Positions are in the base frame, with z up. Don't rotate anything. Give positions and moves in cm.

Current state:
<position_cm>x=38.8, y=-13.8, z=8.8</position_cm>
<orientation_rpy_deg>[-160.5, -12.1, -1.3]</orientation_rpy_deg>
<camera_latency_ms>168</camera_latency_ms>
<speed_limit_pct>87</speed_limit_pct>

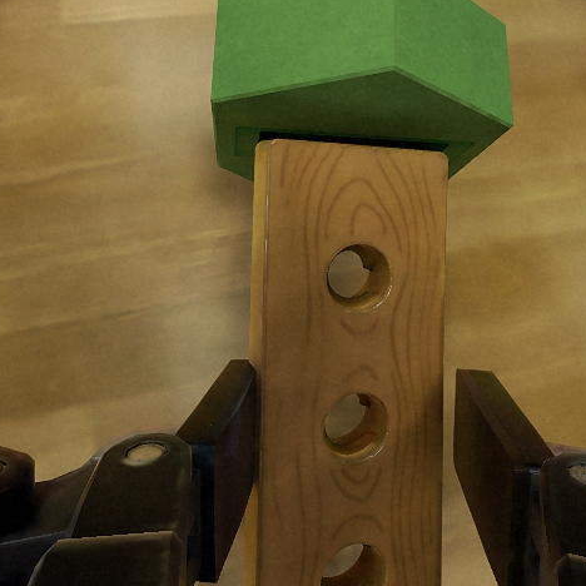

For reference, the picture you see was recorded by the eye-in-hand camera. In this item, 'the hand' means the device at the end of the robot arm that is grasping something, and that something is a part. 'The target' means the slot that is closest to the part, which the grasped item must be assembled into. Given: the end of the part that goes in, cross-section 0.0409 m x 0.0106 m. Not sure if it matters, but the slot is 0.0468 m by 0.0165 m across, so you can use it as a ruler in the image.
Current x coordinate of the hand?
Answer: 38.8 cm
